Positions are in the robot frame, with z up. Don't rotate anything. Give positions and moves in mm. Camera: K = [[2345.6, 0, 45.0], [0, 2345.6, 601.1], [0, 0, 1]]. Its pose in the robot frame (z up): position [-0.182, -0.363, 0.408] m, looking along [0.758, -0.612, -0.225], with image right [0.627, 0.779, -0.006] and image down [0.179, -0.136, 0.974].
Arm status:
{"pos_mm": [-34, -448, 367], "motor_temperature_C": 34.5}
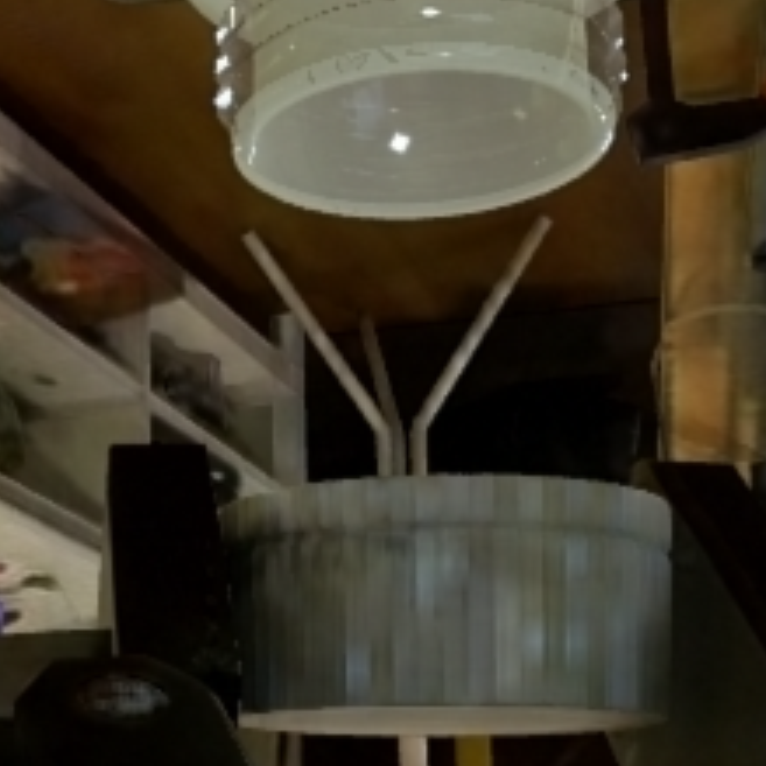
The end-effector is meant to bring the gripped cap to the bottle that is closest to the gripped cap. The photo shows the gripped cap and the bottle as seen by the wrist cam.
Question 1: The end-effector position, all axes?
[-34, -448, 367]
